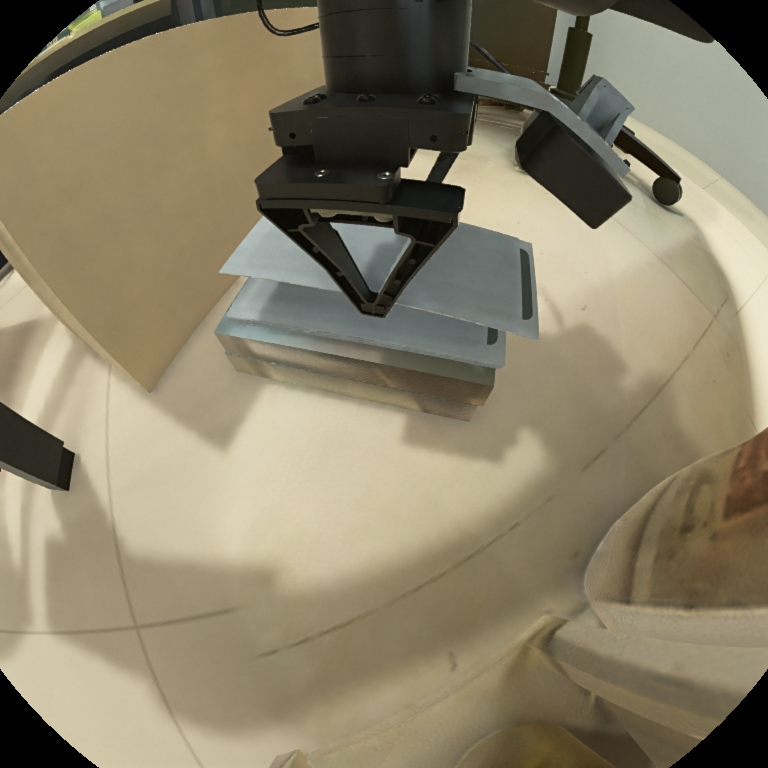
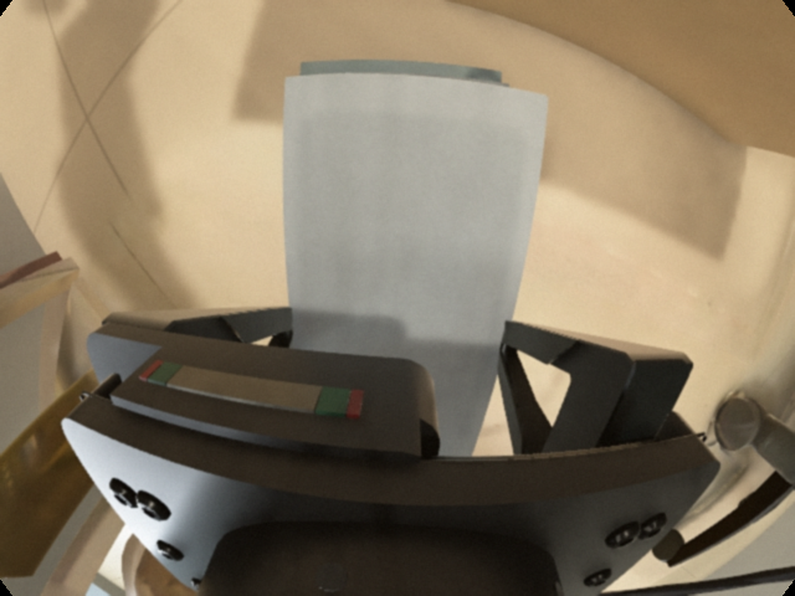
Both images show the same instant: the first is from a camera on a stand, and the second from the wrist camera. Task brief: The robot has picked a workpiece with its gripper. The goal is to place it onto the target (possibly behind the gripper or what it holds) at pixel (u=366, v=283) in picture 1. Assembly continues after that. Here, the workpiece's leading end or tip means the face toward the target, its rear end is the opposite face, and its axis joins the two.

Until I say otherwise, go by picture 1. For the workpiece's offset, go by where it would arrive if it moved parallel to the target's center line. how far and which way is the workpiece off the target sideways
13.6 mm right
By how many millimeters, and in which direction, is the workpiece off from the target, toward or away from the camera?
4.1 mm toward the camera
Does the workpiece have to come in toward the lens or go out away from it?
out
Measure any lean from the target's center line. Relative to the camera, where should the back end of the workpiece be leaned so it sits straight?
Away from the camera
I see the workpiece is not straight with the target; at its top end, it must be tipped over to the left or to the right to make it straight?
It must be tipped to the left.
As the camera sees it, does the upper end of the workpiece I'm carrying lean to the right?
Yes
